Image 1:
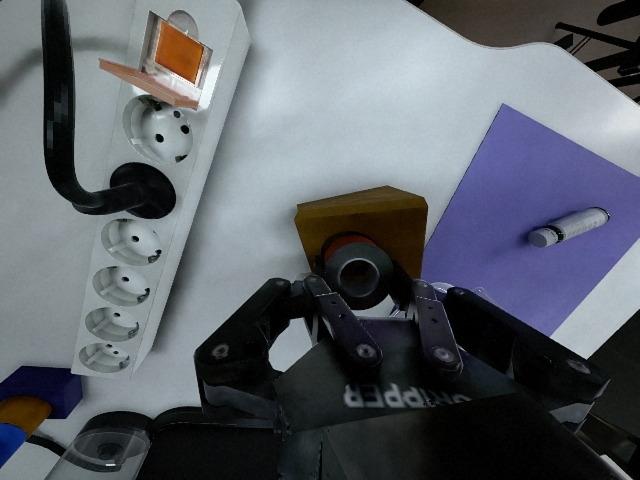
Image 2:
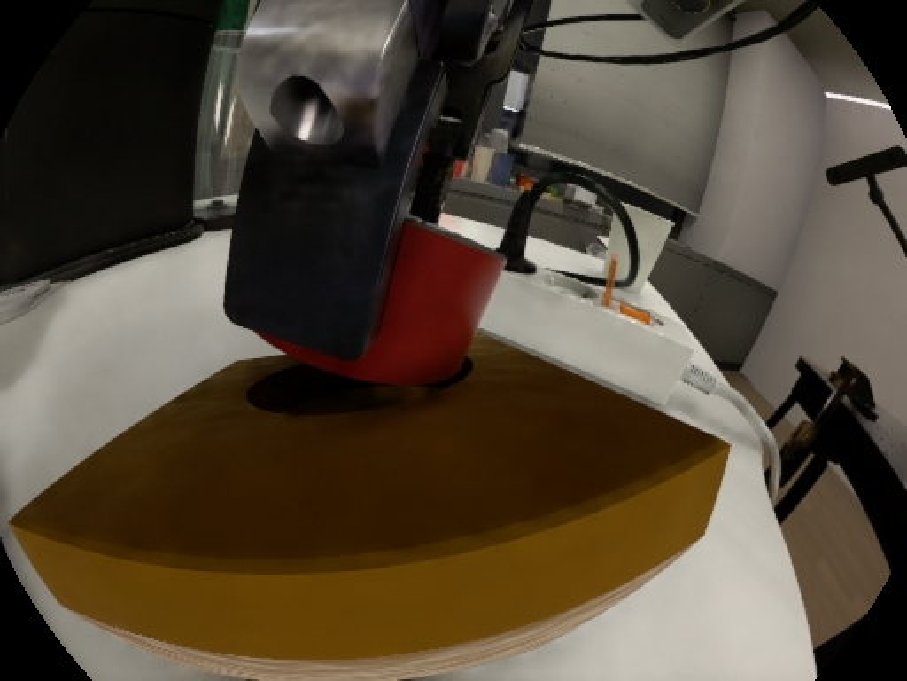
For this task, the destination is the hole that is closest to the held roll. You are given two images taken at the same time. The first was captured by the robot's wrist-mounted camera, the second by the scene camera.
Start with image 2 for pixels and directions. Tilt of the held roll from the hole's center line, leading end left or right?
left
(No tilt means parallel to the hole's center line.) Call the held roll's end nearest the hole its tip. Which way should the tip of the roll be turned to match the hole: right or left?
Right
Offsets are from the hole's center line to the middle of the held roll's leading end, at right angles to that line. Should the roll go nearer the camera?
No
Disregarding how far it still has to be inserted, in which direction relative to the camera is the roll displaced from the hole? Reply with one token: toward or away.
toward
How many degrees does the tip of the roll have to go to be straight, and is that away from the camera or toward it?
18°, toward the camera
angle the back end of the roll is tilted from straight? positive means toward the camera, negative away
+18°
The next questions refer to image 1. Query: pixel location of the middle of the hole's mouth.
(349, 255)
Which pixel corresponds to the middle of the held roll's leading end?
(352, 265)
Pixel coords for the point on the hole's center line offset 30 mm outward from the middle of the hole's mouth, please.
(347, 281)
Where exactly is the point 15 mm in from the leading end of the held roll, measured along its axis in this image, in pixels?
(355, 272)
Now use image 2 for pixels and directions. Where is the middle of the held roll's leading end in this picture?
(350, 319)
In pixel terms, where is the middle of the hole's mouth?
(358, 372)
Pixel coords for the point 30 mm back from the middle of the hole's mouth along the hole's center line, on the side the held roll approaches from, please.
(344, 243)
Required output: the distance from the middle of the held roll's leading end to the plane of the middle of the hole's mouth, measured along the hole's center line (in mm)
12.9
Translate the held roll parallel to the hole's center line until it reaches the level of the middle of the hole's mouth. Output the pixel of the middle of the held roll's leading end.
(358, 376)
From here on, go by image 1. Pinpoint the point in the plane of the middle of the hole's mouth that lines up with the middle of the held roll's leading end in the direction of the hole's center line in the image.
(353, 255)
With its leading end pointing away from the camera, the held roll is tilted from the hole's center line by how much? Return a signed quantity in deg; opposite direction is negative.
27
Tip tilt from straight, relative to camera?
27° away from the camera.
